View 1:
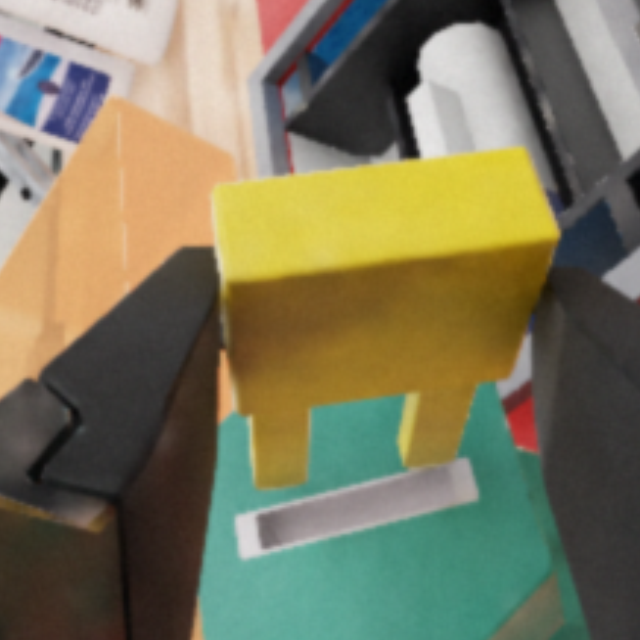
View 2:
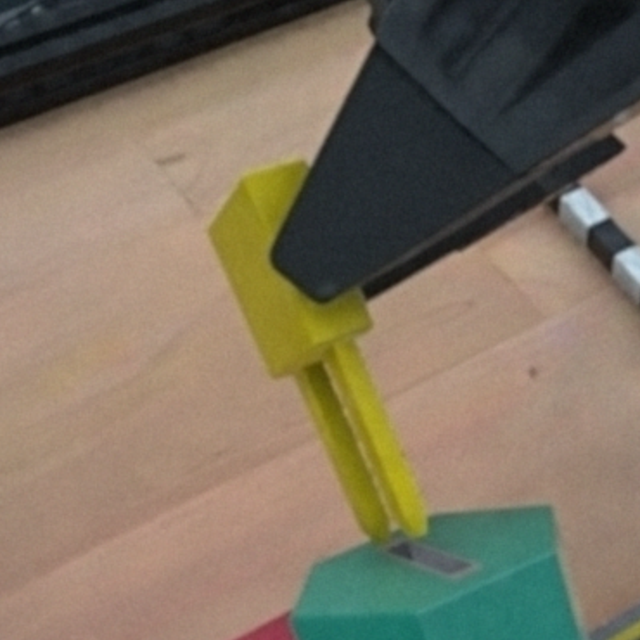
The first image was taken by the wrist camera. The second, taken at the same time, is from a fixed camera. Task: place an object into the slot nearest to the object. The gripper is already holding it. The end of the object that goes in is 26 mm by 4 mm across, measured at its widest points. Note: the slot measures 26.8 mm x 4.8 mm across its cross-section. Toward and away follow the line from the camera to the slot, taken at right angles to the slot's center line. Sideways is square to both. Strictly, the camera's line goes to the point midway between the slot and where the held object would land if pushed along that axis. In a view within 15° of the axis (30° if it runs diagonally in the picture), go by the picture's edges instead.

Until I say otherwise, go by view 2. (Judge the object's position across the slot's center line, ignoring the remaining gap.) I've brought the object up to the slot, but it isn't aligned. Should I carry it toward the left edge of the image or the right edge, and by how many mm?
The right edge, 3.3 mm
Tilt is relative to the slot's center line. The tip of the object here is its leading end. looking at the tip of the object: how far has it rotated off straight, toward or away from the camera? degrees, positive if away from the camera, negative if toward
-13°
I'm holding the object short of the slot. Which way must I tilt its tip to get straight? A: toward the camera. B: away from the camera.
B
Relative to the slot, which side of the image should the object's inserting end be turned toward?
Left
